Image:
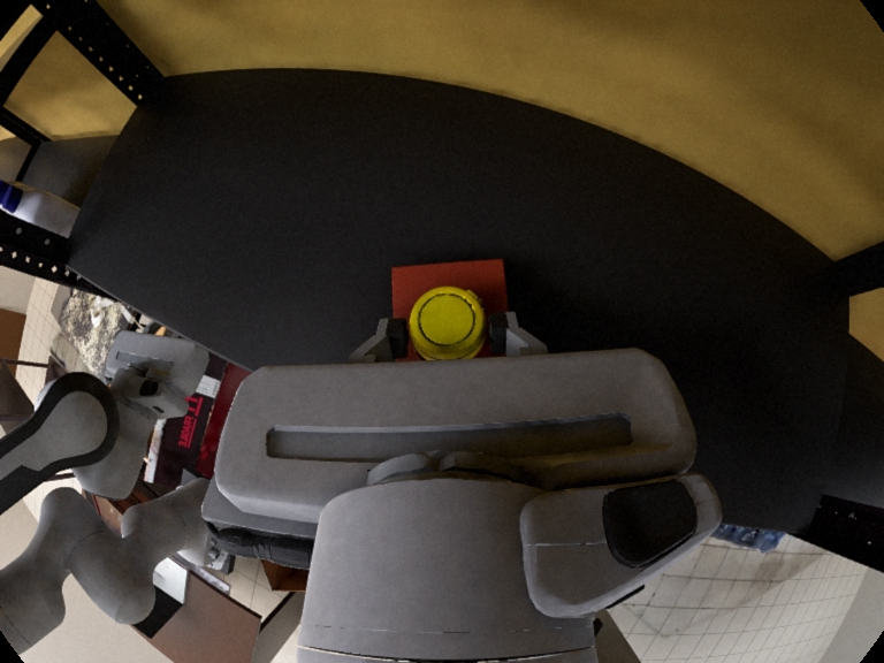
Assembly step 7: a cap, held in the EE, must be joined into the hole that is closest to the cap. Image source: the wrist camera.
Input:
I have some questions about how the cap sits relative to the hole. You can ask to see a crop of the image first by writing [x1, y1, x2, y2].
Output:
[380, 260, 530, 410]
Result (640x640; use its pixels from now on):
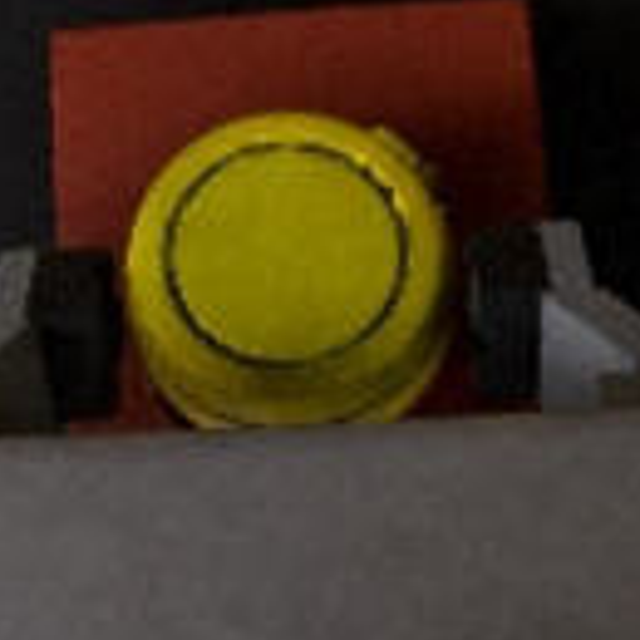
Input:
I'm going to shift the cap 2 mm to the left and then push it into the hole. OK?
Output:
Not yet. Swing the cap's top 11° toward the bottom of the picture, pivoting on its lower end. Then make that move, and slide it straight in.
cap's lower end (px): [299, 293]
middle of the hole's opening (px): [287, 305]
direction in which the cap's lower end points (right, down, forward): [0.07, 0.34, 0.94]
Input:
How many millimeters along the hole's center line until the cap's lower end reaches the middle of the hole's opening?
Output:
Hard to tell from nearly end-on: probably 0 to 24 mm. A look from the side would settle it.
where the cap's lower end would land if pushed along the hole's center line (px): [302, 306]
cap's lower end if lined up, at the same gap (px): [284, 293]
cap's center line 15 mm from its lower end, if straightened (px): [295, 275]
